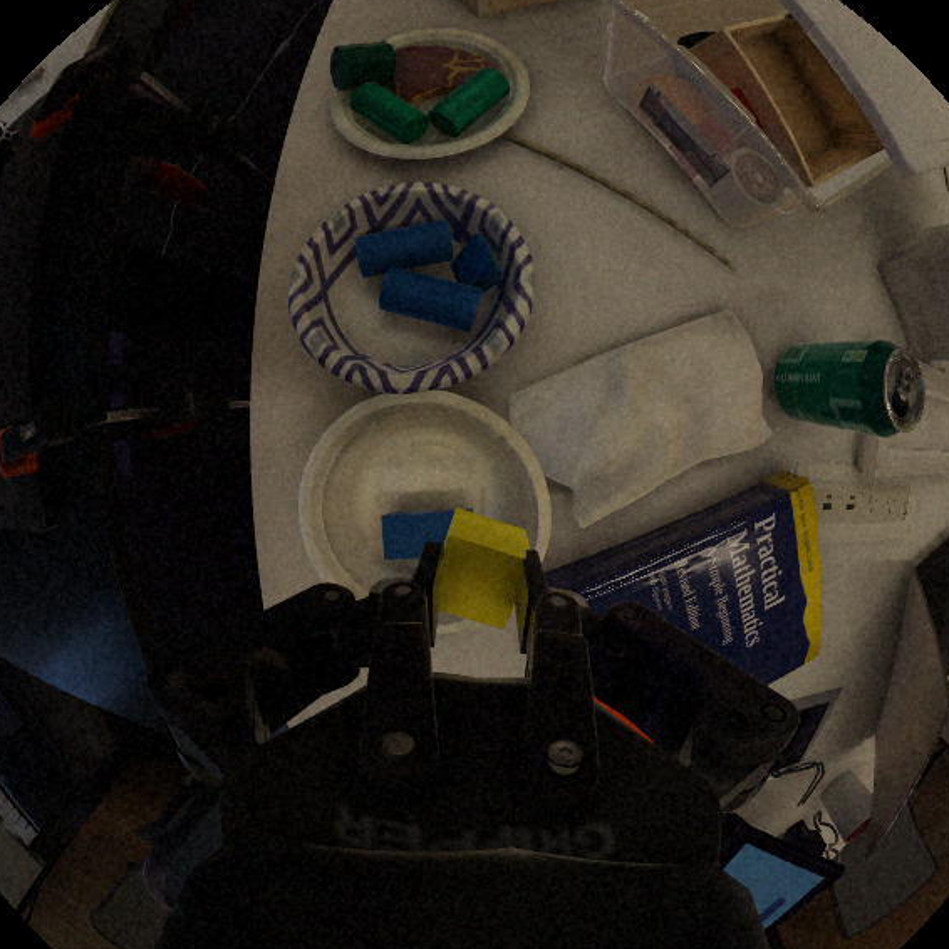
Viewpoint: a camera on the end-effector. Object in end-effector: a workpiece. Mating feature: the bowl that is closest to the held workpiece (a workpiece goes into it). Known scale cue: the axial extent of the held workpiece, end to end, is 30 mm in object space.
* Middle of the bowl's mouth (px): (419, 523)
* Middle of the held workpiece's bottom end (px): (479, 550)
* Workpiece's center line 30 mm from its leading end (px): (478, 584)
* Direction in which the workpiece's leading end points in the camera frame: [0.02, -0.29, 0.96]
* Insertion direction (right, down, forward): [0.01, -0.25, 0.97]
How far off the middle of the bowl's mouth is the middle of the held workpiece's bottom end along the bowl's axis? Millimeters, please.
Can't tell exactly at this size: roughly 52 to 78 mm. A closer look would settle it.
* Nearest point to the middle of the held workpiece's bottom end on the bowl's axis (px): (397, 575)
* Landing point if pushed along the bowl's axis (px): (479, 503)
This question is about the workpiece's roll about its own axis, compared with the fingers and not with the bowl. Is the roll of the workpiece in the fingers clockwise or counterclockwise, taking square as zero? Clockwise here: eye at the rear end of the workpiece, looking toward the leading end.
Clockwise
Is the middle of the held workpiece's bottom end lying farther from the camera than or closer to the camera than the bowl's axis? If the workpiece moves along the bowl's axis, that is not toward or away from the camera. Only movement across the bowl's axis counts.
Closer
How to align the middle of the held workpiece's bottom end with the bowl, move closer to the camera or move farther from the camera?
Farther
